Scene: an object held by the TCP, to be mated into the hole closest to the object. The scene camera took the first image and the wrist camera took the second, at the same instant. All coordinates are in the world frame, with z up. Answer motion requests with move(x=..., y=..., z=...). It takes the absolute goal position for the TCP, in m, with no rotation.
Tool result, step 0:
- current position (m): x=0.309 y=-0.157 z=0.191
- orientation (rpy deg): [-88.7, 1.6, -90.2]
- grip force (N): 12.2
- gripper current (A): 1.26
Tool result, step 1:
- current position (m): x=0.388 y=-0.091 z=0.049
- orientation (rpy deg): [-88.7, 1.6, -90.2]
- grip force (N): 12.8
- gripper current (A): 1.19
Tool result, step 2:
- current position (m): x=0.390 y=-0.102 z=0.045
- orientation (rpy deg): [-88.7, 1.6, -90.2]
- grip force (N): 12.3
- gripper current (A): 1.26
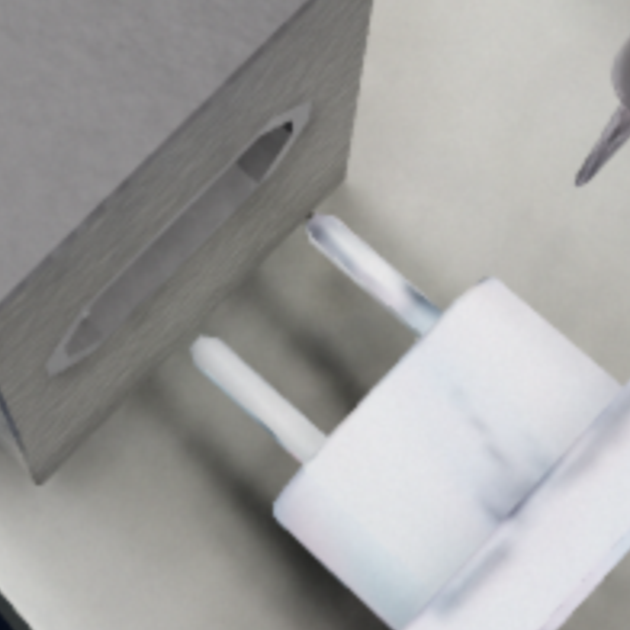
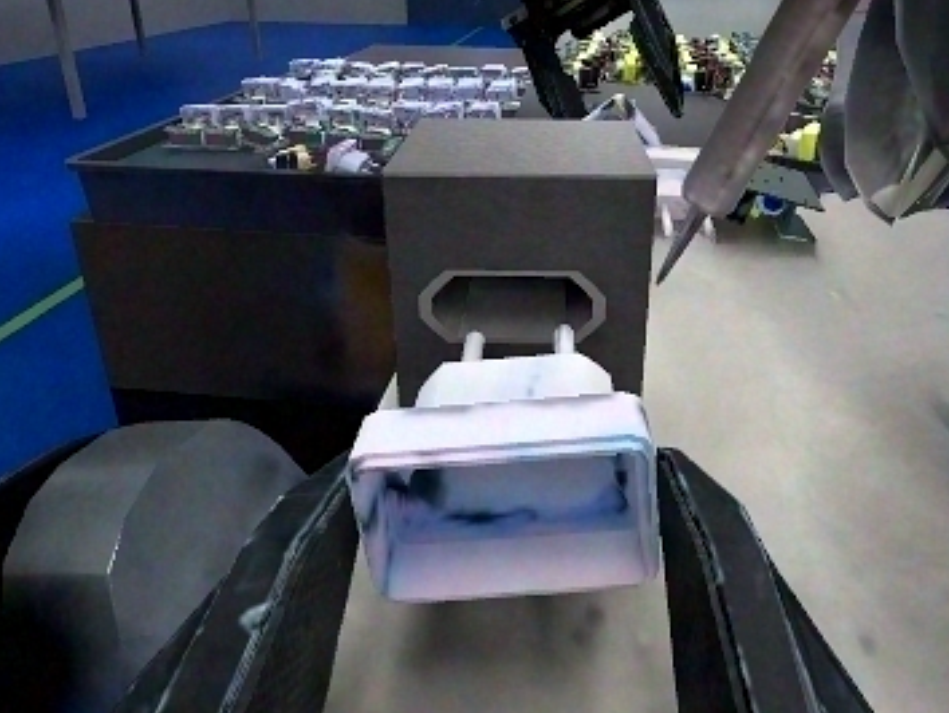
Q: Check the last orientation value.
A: [-88.7, 1.6, -90.2]

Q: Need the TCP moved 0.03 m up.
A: move(x=0.390, y=-0.102, z=0.075)
